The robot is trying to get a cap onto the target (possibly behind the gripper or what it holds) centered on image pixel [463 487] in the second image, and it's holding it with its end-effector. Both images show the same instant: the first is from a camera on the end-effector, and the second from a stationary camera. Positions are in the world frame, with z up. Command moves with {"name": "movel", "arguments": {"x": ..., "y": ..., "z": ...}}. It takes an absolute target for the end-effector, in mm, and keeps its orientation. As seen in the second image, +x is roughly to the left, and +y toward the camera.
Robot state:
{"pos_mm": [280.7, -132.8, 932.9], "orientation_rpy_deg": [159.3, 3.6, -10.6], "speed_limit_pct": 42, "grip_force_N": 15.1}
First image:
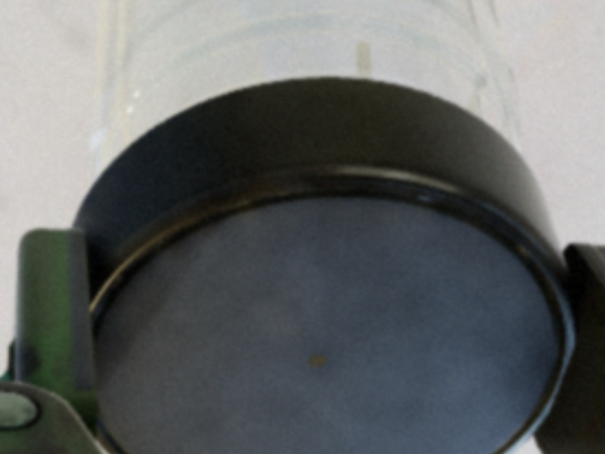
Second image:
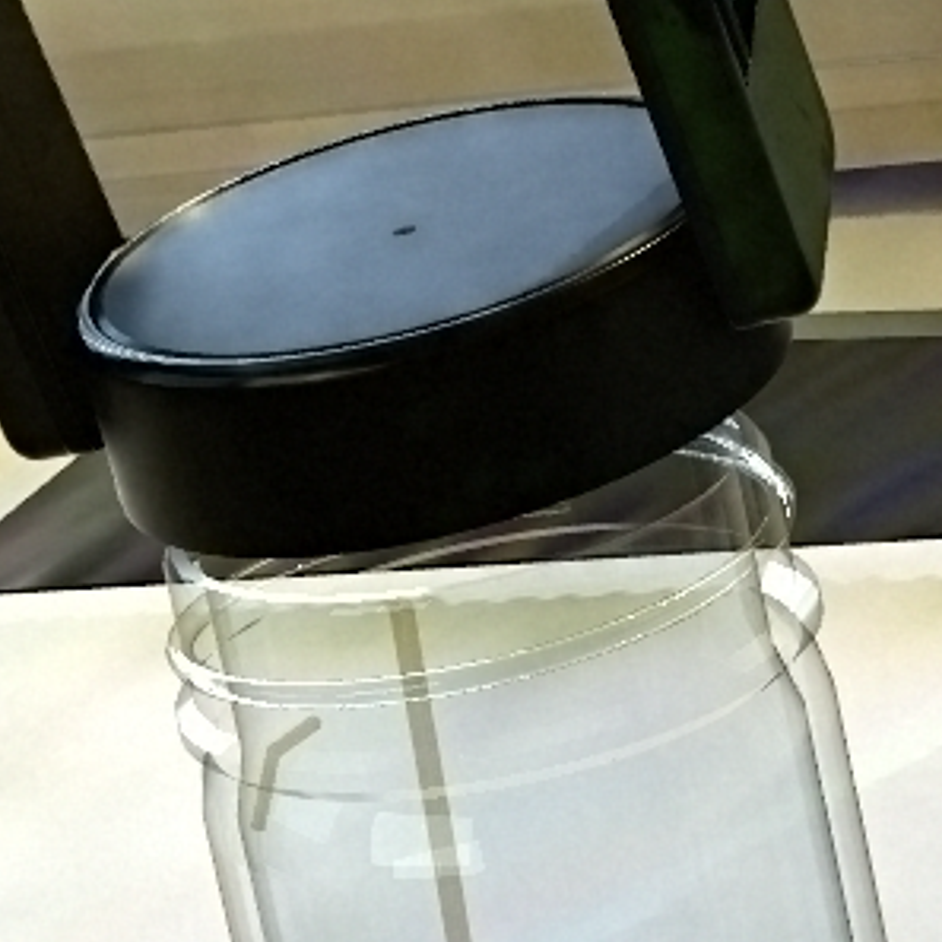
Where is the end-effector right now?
[280.7, -132.8, 932.9]
